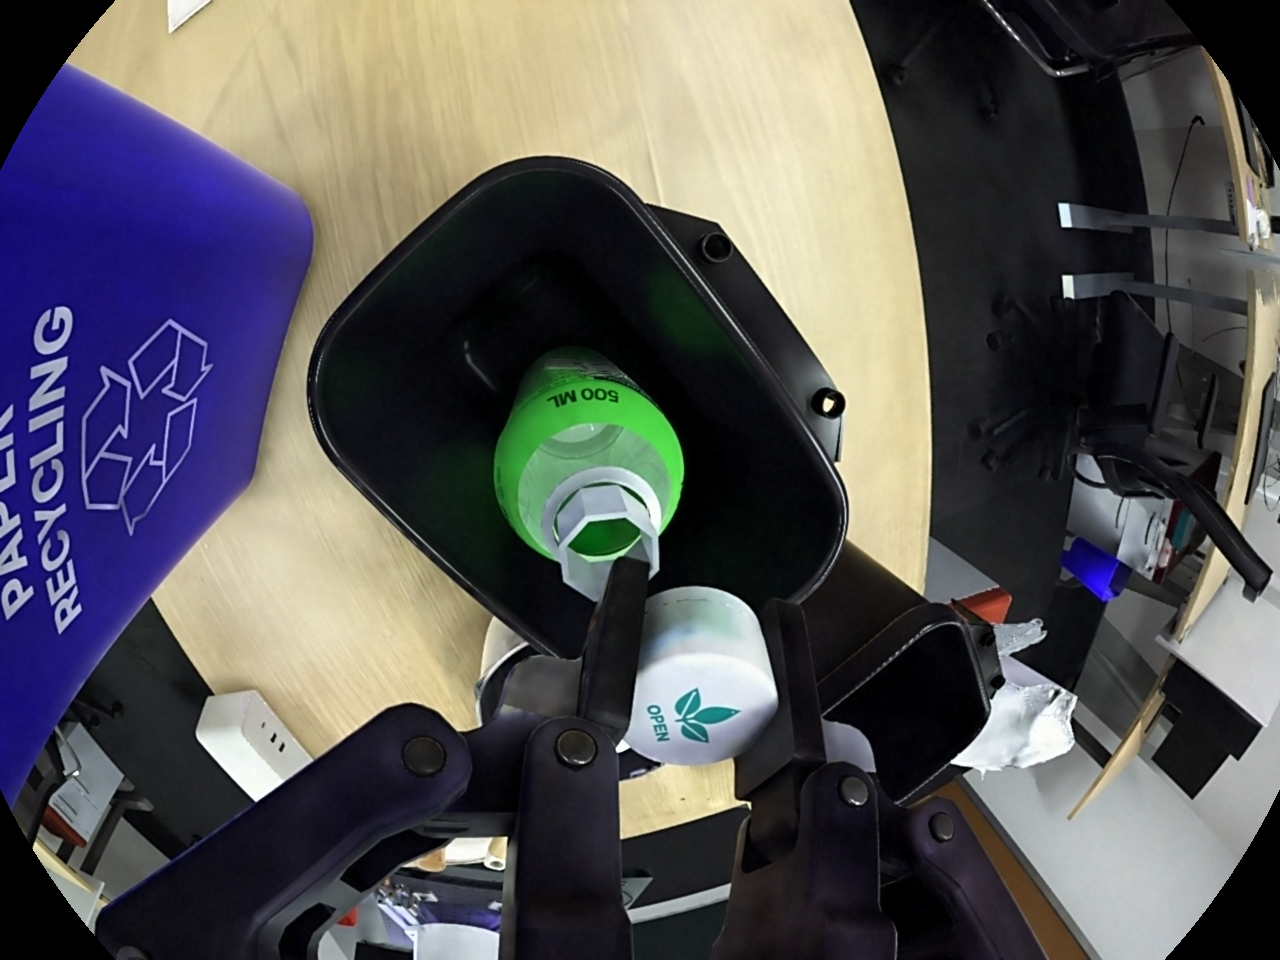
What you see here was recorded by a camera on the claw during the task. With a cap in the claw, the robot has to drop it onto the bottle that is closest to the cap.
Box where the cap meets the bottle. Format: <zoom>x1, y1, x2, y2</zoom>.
<zoom>510, 450, 870, 810</zoom>
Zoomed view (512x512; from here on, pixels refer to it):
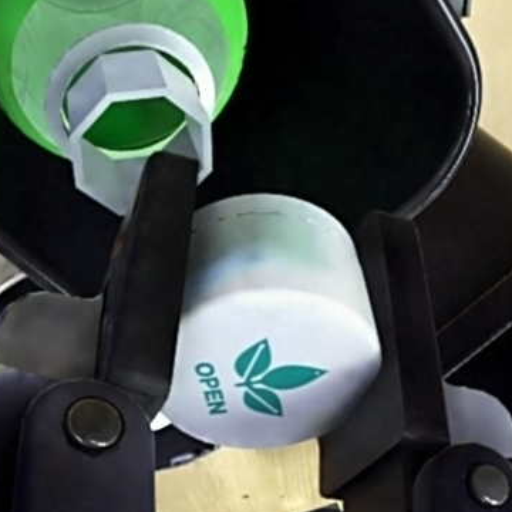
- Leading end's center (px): [255, 277]
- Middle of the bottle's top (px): [142, 154]
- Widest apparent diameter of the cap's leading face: 204 px
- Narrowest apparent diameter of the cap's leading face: 154 px
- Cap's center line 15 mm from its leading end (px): [261, 349]
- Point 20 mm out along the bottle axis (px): [160, 223]
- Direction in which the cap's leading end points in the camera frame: [0.03, -0.34, 0.94]

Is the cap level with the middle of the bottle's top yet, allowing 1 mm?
No
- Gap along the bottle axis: 22 mm
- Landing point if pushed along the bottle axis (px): [221, 196]
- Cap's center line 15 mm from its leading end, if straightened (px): [285, 347]

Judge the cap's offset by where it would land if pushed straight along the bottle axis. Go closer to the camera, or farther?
Closer.

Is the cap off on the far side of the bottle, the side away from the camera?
Yes

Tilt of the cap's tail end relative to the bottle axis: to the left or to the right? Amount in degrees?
11° left

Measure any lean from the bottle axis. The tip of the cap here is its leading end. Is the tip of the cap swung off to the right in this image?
Yes.

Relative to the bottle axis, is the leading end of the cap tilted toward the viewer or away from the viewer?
Away

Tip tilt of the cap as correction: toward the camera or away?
As correction, the tip should be tilted 4° toward the camera.
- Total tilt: 12°
